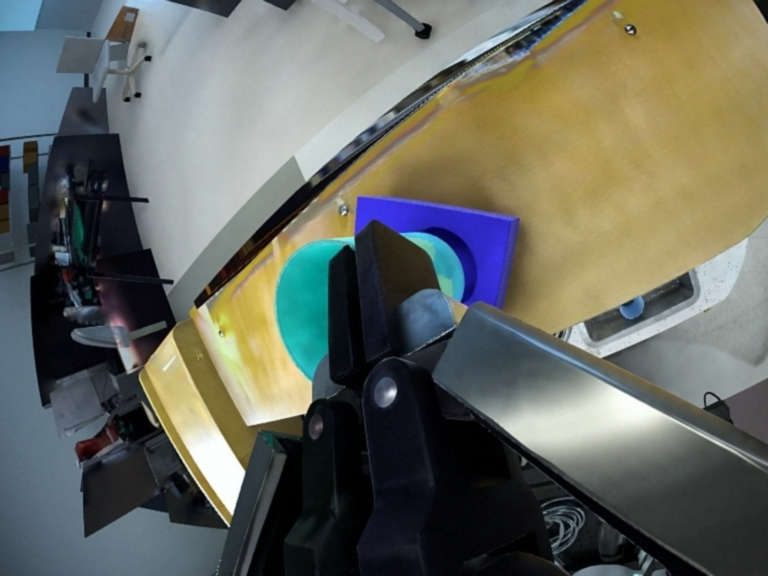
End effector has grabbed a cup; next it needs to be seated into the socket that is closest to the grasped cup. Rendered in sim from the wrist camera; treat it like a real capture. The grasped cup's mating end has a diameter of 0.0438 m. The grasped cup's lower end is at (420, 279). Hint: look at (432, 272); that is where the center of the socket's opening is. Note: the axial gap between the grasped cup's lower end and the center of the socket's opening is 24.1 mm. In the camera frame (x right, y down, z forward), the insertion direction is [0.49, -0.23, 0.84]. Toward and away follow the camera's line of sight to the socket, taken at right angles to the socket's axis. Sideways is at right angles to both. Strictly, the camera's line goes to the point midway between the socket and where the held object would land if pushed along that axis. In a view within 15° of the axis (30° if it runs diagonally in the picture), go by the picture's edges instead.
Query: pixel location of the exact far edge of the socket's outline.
(398, 290)
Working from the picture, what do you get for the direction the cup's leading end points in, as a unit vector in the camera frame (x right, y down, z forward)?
[0.49, -0.23, 0.84]
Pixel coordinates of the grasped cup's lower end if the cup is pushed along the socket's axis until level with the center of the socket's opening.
(438, 269)
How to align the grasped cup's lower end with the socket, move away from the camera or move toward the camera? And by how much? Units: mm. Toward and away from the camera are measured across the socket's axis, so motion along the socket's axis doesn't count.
3.7 mm away
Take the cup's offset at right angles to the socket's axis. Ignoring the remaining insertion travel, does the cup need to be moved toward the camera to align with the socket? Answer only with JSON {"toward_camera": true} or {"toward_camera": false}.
{"toward_camera": false}
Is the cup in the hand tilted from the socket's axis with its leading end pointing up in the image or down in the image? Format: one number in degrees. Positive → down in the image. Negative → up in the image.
0
